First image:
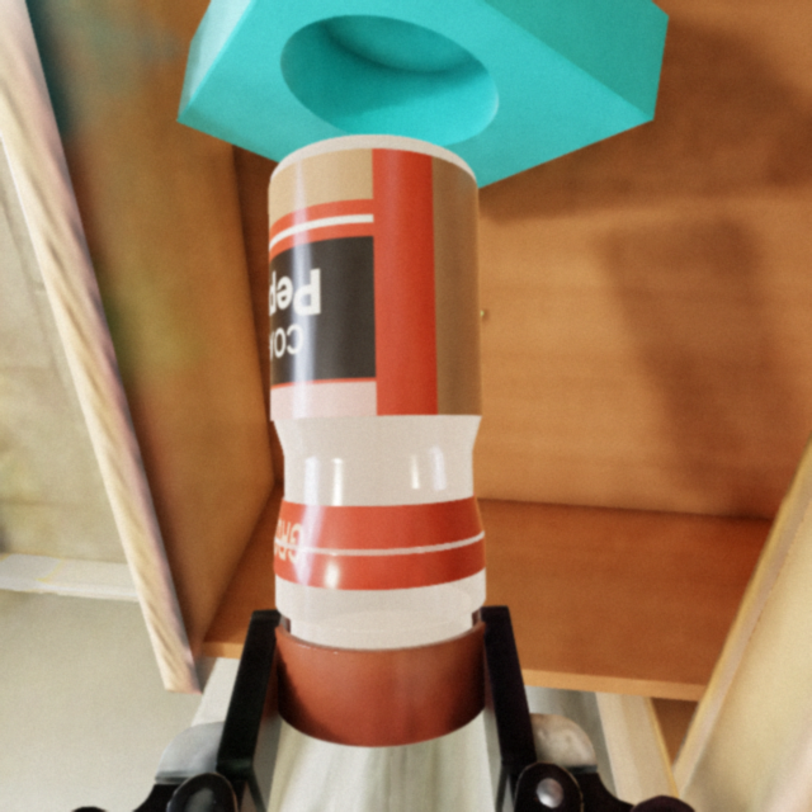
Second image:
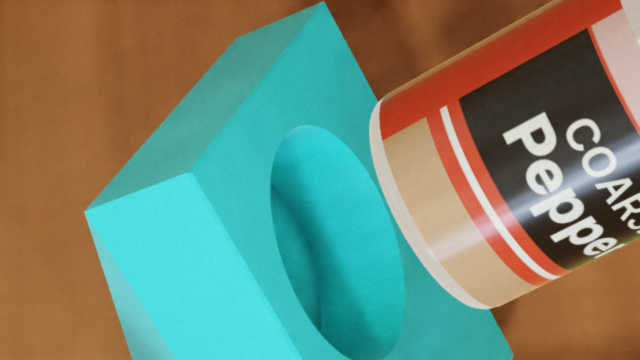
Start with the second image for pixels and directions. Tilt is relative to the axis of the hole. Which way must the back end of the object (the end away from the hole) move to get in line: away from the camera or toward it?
Toward it
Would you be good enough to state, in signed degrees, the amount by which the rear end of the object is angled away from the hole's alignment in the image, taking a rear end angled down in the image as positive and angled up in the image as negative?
-8.8°
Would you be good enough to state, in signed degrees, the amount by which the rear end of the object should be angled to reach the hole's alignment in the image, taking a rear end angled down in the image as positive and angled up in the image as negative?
+8.8°
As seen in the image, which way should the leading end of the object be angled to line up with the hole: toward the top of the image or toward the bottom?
top
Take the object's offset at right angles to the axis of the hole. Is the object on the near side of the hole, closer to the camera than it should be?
Yes
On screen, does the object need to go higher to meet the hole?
No
